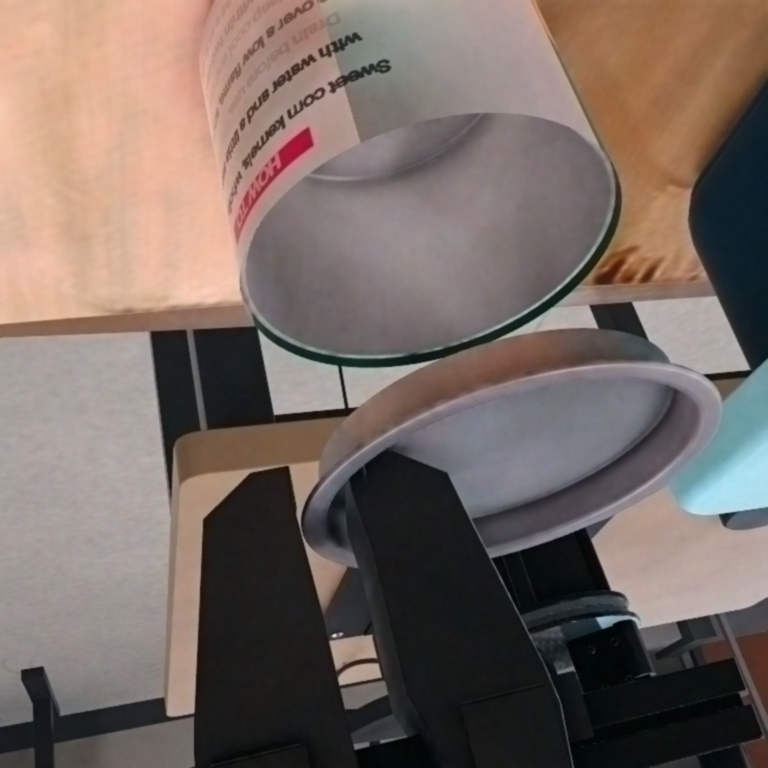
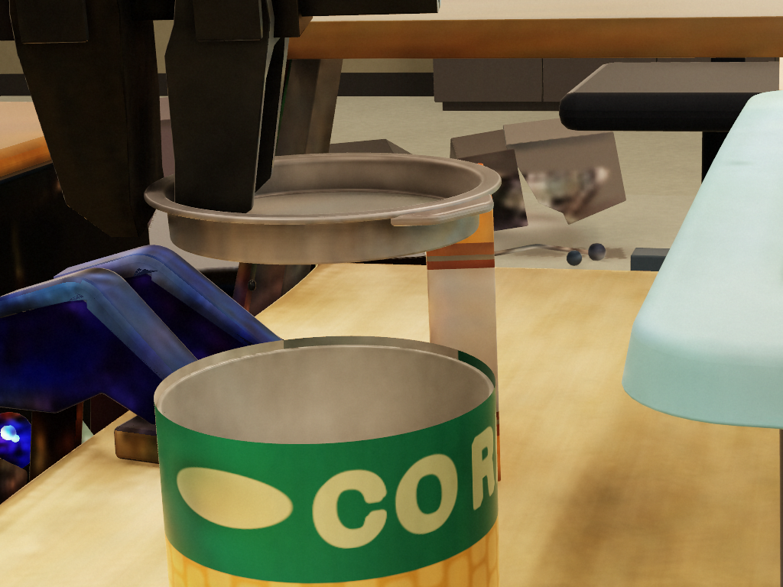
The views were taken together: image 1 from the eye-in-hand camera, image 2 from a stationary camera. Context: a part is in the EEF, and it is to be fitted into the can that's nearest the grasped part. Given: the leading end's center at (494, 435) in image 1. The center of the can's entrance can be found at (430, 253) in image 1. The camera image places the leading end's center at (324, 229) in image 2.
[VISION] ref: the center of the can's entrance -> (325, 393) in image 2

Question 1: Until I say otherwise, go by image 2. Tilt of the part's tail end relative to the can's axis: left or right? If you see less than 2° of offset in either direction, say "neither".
neither

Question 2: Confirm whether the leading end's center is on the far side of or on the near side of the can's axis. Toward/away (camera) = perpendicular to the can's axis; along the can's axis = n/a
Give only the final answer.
Near side

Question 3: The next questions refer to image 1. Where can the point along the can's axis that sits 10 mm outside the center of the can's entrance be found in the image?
(446, 300)

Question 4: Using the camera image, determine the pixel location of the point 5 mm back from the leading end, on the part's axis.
(503, 463)

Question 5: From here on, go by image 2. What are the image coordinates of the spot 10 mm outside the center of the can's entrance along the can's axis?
(323, 343)

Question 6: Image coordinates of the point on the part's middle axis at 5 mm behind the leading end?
(323, 202)

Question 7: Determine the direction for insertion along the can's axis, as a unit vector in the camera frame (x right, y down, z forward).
[0.04, 0.97, 0.26]

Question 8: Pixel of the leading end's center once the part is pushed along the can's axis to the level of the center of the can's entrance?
(332, 401)

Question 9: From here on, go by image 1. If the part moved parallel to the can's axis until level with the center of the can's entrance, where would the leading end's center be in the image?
(439, 267)

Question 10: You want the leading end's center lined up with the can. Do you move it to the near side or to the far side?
Near side

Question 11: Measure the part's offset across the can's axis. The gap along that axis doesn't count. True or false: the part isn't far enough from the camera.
False
